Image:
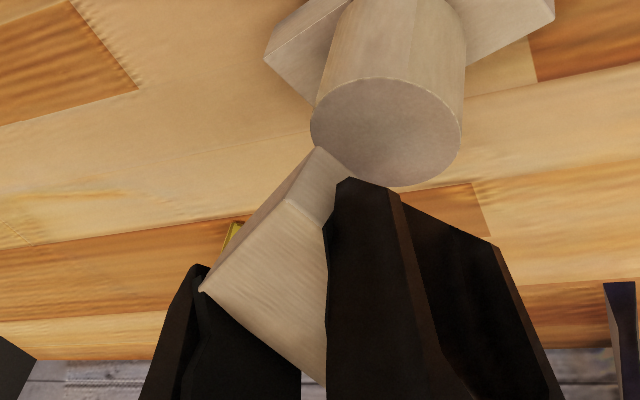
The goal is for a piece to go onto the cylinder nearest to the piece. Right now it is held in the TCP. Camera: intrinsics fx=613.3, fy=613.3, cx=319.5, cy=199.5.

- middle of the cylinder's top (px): (383, 138)
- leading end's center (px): (341, 249)
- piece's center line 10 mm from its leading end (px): (321, 289)
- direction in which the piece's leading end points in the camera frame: [0.35, -0.58, 0.73]
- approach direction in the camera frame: [0.18, -0.76, 0.62]
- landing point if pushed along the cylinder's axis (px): (362, 142)
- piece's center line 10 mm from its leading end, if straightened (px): (331, 299)
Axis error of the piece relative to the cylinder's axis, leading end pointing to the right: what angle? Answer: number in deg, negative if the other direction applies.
11
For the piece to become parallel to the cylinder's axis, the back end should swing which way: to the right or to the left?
right
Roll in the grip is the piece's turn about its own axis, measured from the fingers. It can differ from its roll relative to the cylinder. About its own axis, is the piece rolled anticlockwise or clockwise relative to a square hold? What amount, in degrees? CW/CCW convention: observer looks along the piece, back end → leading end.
anticlockwise, 10°
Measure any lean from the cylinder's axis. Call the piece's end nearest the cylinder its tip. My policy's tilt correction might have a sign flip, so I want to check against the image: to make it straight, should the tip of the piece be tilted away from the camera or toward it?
The tip should be tilted toward the camera.
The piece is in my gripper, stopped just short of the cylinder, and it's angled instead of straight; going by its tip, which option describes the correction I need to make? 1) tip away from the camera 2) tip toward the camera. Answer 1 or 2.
2
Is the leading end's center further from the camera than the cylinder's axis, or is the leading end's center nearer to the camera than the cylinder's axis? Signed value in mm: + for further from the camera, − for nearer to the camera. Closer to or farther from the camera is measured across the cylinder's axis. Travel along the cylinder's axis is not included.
2.3
